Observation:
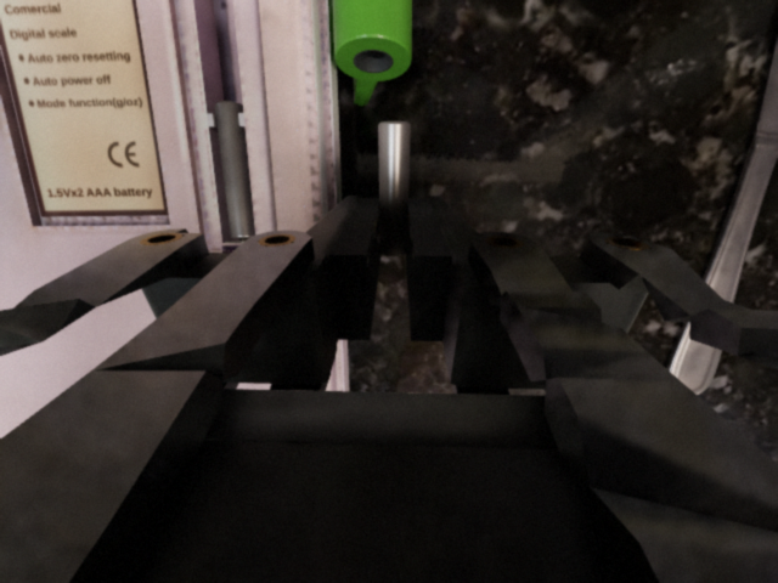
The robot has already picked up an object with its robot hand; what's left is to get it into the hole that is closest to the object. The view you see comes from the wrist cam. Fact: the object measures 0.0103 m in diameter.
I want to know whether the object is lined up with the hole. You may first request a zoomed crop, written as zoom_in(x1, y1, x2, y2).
zoom_in(300, 0, 600, 300)
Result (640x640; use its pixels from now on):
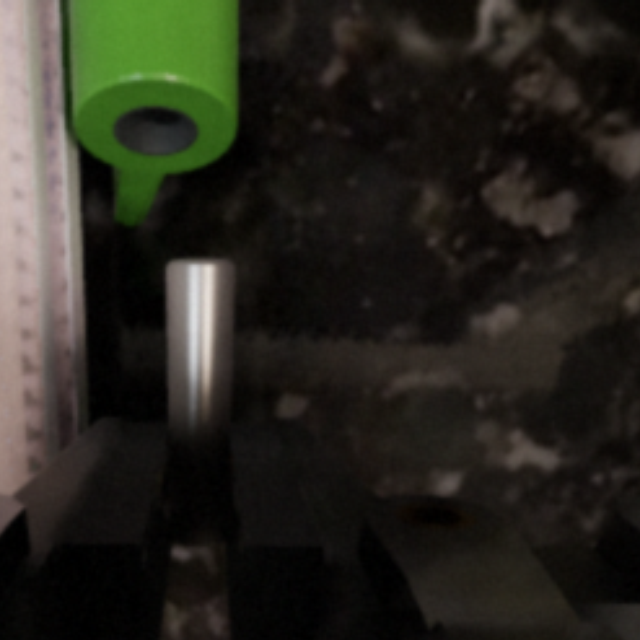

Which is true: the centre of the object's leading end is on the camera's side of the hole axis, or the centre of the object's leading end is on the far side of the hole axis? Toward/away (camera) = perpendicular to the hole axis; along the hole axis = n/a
camera's side

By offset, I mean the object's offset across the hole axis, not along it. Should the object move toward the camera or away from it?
away

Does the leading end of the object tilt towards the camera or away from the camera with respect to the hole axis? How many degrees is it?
towards, 14.1 deg

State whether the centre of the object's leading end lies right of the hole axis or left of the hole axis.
right

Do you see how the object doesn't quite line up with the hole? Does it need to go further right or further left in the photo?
It needs to go further left.

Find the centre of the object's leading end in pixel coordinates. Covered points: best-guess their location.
(200, 260)

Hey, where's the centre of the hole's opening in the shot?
(155, 132)

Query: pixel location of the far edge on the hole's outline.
(157, 153)

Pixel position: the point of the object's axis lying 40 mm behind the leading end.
(198, 520)

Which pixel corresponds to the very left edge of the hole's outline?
(117, 132)

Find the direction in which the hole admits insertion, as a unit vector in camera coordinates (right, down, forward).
[0.00, -0.98, -0.19]

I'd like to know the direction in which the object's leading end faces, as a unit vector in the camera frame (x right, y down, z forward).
[0.00, -0.90, -0.43]

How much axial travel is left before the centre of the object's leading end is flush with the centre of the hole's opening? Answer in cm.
1.8 cm

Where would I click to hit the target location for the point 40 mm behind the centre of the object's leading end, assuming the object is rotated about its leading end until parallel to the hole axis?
(200, 530)

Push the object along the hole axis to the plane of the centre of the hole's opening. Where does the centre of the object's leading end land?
(201, 125)

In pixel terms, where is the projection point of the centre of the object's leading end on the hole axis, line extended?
(157, 264)

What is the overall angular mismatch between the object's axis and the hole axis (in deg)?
14.1 deg
